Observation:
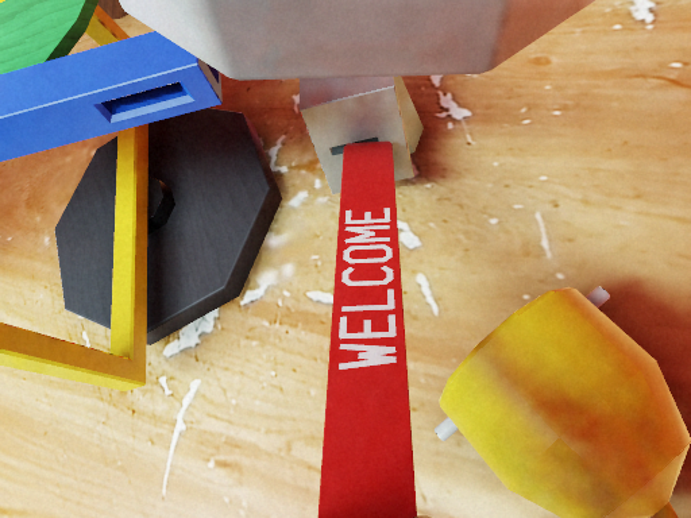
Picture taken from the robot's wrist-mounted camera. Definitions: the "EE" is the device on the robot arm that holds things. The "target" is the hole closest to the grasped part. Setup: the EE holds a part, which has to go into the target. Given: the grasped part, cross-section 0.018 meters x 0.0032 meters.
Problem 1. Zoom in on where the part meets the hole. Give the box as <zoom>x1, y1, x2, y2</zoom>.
<zoom>290, 100, 500, 310</zoom>
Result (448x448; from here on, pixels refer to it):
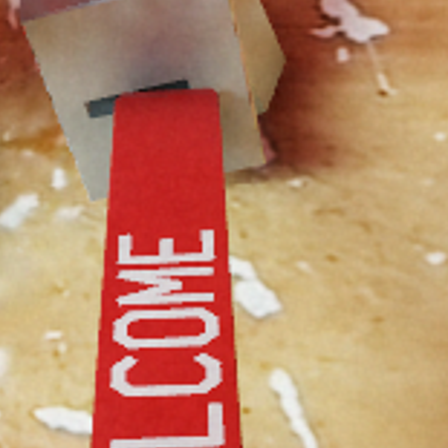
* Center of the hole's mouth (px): (137, 99)
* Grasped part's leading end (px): (167, 93)
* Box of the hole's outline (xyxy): [83, 78, 192, 119]
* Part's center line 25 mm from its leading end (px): (167, 168)
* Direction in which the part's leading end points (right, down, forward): [0.03, -0.64, 0.77]
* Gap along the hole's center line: 0.6 mm
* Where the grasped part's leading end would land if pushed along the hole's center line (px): (166, 91)
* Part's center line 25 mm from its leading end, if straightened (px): (179, 192)

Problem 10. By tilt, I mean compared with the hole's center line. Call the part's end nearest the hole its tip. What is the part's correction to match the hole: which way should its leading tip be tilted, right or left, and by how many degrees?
Left, 4 degrees

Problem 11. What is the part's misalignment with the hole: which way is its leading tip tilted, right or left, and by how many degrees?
Right, 4 degrees

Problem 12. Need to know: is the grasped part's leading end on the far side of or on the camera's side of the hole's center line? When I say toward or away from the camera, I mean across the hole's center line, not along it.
Camera's side

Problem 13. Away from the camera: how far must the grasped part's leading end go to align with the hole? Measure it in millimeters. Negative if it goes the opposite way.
+1.1

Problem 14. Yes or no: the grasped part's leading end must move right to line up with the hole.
No

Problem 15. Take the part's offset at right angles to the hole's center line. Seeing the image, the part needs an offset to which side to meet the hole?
The left

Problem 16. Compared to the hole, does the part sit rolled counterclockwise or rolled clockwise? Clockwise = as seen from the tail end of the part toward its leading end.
Clockwise

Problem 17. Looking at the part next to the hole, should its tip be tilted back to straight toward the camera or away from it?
Its tip should be tilted back toward the camera.
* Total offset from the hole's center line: 5.4 mm
